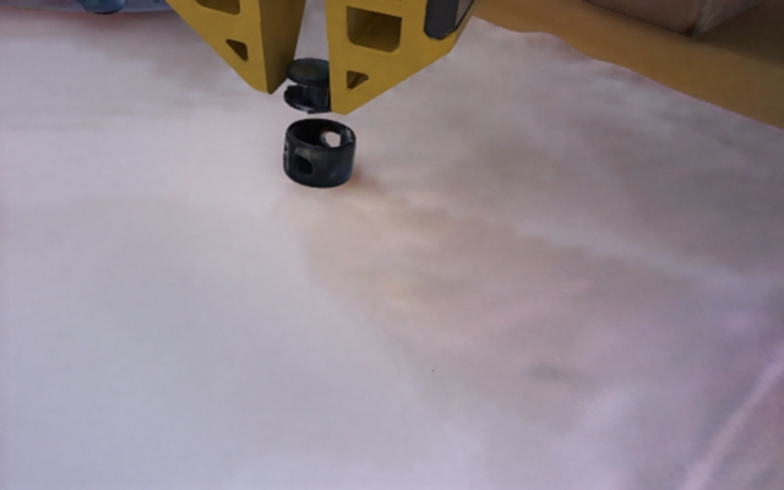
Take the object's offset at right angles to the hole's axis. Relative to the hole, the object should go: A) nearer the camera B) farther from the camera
A
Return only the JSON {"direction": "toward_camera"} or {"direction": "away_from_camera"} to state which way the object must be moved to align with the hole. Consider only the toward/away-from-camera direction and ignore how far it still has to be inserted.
{"direction": "toward_camera"}
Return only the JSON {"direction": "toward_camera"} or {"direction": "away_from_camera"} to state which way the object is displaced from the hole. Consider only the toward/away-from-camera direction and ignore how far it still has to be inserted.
{"direction": "away_from_camera"}
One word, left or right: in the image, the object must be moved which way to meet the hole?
right
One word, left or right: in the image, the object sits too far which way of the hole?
left
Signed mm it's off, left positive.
2.7 mm
